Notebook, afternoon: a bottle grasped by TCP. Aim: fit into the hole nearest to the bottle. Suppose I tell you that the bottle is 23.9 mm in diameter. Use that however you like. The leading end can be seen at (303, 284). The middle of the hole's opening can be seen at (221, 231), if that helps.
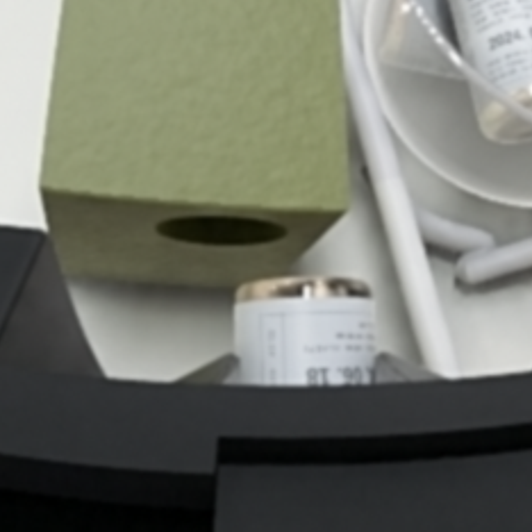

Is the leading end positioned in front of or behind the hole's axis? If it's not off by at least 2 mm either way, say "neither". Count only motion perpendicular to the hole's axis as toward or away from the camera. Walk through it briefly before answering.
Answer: Leading end at (303, 284), hole at (221, 231)
Gap along the axis ≈ 11.3 mm
Pushed straight in, it lands at (302, 224)
Its miss has a component of 7.5 px toward the viewer
Scale that way ≈ 1.24 px/mm
Offset = 7.5 / 1.24 = 6.0 mm
=> in front

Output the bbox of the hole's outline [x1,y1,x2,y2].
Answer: [154, 215, 288, 245]

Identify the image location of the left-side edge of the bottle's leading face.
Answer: (236, 285)

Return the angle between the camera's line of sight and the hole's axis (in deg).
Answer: 77

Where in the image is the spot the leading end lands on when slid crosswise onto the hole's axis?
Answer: (220, 289)
